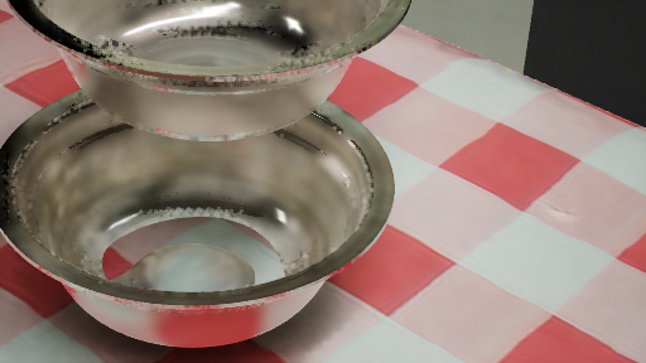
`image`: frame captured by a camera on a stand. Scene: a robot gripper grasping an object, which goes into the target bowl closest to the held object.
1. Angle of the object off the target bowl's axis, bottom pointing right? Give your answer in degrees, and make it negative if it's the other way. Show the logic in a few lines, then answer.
Bottom at [206, 84]
30 mm back along its center line: [208, 8]
If it were straight, that would be at [207, 8]
The difference has a component of 1.1 px right
At about 3.01 px/mm, that's 1.1 / 3.01 = 0.4 mm
Its rear end leans asin(0.4 / 30) = 1° that way, so its bottom points left
Answer: -1
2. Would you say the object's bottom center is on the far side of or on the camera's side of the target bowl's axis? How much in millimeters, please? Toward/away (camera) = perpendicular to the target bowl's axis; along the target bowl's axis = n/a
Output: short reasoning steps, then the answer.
Bottom at [206, 84], target bowl at [191, 175]
Gap along the axis ≈ 14.8 mm
Pushed straight in, it lands at [206, 120]
Its miss has a component of 55.0 px away from the camera
Scale that way ≈ 1.66 px/mm
Offset = 55.0 / 1.66 = 33.1 mm
Answer: 33.1 mm to the far side
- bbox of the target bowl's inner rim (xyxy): [6, 80, 370, 291]
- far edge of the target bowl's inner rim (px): [192, 79]
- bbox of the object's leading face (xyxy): [101, 32, 310, 142]
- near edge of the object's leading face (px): [207, 143]
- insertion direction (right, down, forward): [-0.05, 0.81, 0.58]
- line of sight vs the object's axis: 58°
